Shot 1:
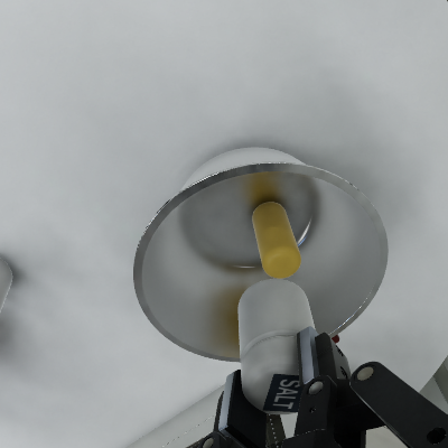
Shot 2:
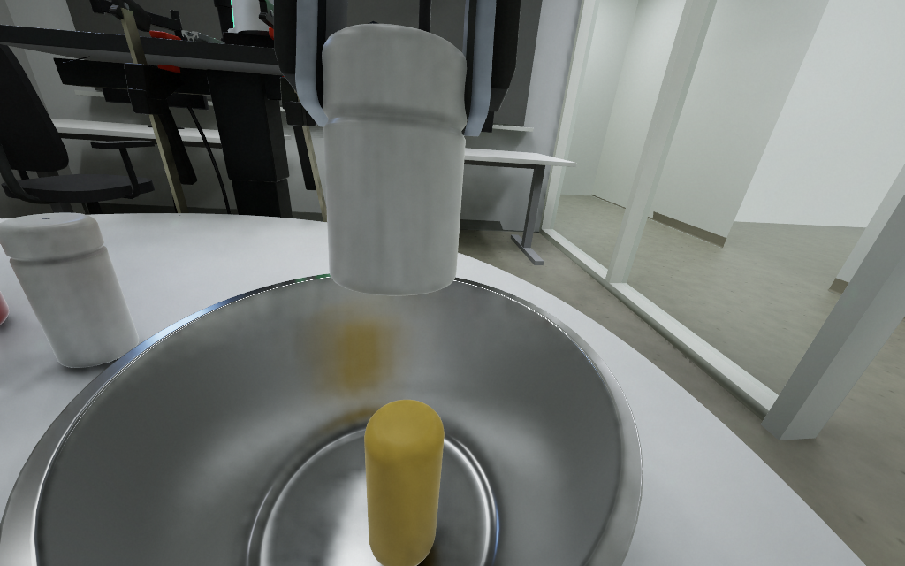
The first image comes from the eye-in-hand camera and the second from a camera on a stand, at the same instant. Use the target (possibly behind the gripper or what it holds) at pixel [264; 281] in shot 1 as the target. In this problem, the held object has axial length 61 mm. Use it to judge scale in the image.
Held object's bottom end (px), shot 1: [273, 305]
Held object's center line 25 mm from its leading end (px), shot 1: [277, 337]
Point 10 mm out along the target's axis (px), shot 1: [267, 293]
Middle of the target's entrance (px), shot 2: [378, 361]
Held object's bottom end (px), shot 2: [394, 278]
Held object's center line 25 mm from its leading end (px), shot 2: [395, 193]
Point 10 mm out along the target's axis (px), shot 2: [377, 335]
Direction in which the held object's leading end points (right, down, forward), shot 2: [-0.06, 0.96, 0.28]
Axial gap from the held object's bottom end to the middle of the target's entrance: 26.6 mm
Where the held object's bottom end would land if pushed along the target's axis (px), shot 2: [394, 351]
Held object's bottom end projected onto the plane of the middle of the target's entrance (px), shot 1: [265, 272]
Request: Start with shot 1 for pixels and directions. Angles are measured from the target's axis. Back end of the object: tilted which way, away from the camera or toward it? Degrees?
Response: Toward the camera, 7°
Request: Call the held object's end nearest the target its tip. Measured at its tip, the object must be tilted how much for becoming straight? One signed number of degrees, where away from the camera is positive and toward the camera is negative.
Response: -7°
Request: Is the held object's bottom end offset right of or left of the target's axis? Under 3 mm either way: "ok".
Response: ok
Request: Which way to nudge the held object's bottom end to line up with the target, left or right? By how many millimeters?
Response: 1.4 mm left
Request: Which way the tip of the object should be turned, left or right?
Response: It should be turned to the left.
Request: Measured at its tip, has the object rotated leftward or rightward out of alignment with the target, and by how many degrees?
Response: Rightward, 4°
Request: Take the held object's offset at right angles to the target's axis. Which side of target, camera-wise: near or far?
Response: Near.
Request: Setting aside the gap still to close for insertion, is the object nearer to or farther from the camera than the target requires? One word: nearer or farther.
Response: nearer
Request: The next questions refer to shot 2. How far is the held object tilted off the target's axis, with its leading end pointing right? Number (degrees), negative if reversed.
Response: -1
